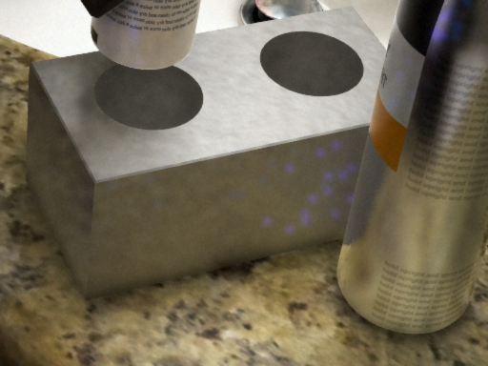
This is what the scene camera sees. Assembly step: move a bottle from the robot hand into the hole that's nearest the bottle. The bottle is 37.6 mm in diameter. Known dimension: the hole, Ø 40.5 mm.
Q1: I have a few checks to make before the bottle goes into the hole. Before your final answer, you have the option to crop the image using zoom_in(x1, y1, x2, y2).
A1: zoom_in(10, 0, 260, 250)
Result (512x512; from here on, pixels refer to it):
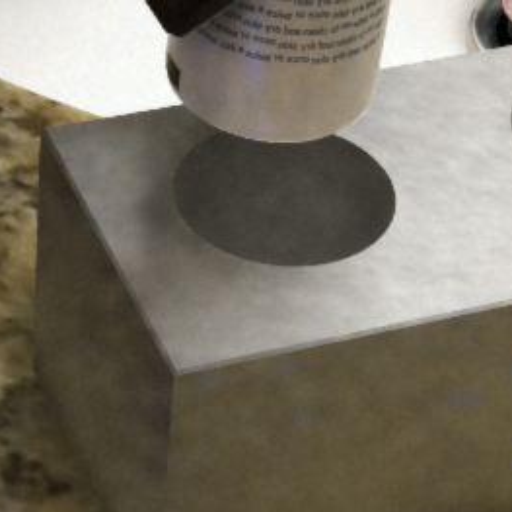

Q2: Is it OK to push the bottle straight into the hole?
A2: Not yet. Swing the bottle's upper end 2° left and 2° towards the camera, pivoting on its lower end. Move the bottle 5 mm right and 4 mm towards the camera. Then push it straight in.

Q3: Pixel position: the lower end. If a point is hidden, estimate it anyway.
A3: (268, 87)

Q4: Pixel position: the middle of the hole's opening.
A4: (284, 193)

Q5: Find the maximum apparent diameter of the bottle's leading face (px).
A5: 200 px

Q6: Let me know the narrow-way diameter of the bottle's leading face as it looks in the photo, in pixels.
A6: 115 px

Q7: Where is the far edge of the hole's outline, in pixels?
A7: (291, 124)

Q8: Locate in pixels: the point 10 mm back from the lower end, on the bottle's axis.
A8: (275, 41)

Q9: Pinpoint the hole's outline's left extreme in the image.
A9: (172, 181)

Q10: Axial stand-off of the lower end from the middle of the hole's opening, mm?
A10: 20 mm

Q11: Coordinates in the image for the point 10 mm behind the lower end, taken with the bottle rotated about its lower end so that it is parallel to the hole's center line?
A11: (272, 42)

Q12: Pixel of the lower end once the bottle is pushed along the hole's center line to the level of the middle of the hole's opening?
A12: (260, 175)

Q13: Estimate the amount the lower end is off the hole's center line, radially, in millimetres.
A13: 6 mm
